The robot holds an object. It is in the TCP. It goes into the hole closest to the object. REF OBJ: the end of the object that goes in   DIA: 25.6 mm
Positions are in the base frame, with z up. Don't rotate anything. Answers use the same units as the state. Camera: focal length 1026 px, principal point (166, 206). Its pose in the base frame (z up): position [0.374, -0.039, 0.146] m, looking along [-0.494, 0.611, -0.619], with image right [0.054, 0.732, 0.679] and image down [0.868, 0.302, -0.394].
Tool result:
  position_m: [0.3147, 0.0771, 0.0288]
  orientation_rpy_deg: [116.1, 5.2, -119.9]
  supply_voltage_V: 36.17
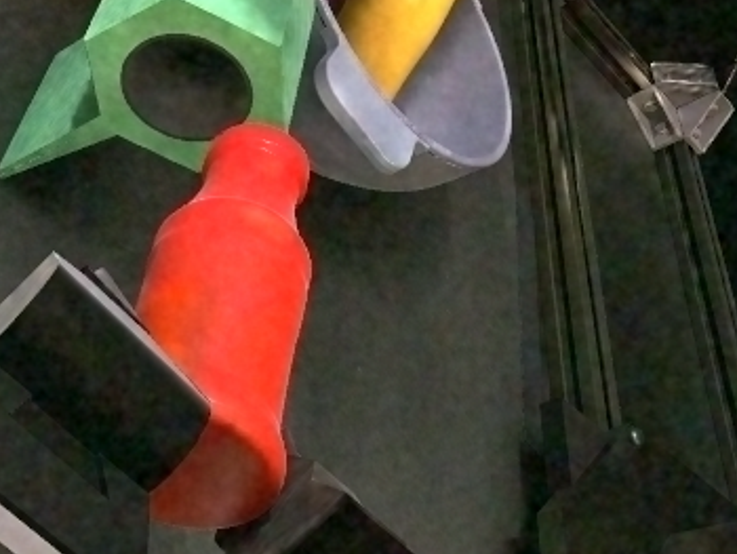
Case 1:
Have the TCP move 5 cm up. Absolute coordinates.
[0.3147, 0.0771, 0.0788]
